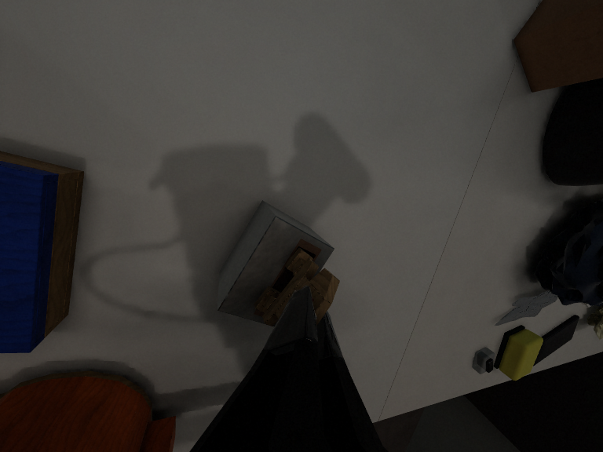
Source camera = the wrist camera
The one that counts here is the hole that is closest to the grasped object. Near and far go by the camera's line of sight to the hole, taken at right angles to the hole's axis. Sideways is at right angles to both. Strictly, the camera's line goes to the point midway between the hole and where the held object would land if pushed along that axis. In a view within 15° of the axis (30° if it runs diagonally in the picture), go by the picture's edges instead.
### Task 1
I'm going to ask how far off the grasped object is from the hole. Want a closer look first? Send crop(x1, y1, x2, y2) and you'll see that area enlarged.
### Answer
crop(180, 190, 350, 360)
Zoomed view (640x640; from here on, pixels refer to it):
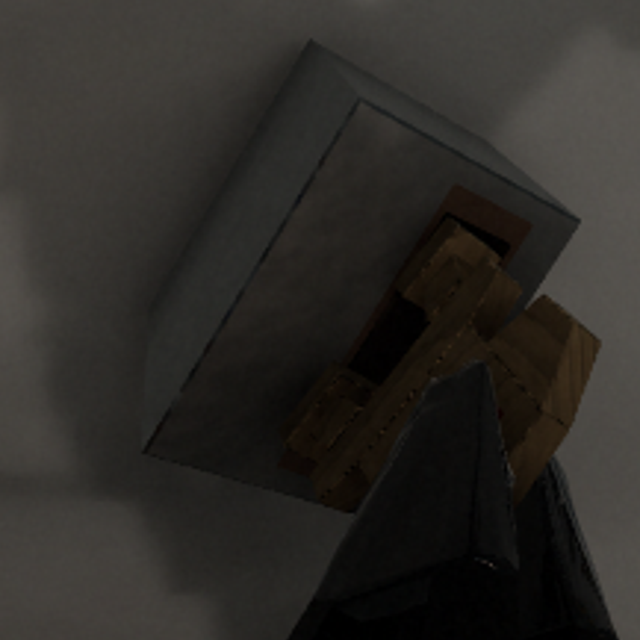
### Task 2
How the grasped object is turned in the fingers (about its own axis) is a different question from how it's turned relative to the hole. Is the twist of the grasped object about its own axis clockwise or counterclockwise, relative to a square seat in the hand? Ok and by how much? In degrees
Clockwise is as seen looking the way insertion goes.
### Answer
1° counterclockwise
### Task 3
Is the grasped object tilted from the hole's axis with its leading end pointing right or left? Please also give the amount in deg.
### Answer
4° left
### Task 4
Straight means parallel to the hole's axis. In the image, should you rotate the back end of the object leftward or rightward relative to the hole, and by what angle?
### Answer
Leftward, 4°
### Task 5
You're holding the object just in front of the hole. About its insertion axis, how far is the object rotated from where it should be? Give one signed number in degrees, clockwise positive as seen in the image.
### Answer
+9°
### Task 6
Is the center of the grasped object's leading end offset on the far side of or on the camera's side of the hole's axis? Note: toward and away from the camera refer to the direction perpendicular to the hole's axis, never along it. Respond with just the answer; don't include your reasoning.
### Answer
camera's side
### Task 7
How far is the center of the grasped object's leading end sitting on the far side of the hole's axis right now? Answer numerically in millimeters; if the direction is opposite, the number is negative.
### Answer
-6.0
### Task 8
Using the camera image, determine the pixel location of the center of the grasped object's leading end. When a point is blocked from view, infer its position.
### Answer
(386, 336)
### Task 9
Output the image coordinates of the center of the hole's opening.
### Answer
(406, 344)
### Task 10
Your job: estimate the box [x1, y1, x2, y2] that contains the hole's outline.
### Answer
[298, 210, 512, 468]
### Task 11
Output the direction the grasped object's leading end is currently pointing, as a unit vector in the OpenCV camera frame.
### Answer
[-0.39, -0.26, 0.88]
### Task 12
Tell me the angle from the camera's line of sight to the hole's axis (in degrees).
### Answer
36
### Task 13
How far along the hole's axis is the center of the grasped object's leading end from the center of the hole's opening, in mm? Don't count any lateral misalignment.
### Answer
3.4 mm
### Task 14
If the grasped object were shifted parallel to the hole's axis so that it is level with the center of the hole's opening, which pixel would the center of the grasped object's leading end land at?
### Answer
(381, 325)
